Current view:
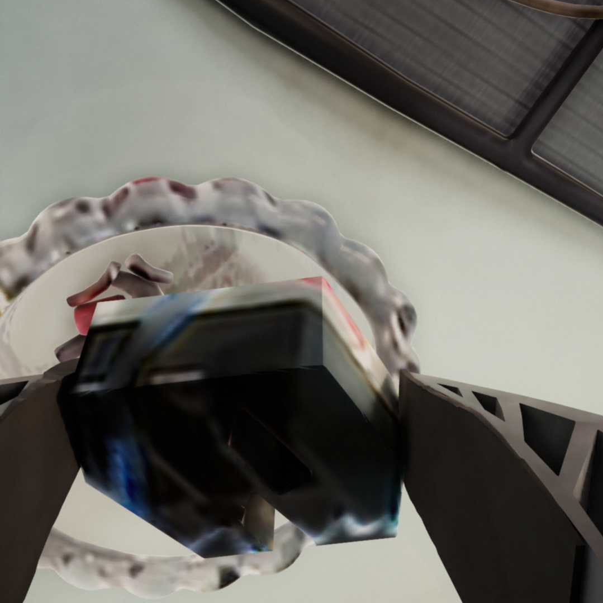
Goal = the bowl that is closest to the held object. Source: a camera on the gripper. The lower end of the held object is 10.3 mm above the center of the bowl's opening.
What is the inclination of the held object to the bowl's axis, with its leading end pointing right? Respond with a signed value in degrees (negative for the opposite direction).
9
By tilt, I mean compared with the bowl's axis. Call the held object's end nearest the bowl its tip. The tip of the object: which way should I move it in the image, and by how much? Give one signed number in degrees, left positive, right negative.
9°
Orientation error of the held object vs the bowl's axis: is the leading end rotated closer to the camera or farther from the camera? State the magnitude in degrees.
closer, 15°
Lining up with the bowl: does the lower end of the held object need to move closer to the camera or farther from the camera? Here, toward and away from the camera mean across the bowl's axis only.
farther
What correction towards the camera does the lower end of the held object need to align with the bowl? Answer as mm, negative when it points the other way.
-12
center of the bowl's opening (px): (191, 419)
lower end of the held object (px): (256, 389)
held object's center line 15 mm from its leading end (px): (255, 469)
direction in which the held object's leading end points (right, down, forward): [-0.09, -0.66, 0.75]
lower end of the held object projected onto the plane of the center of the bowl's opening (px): (248, 354)
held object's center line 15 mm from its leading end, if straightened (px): (269, 449)
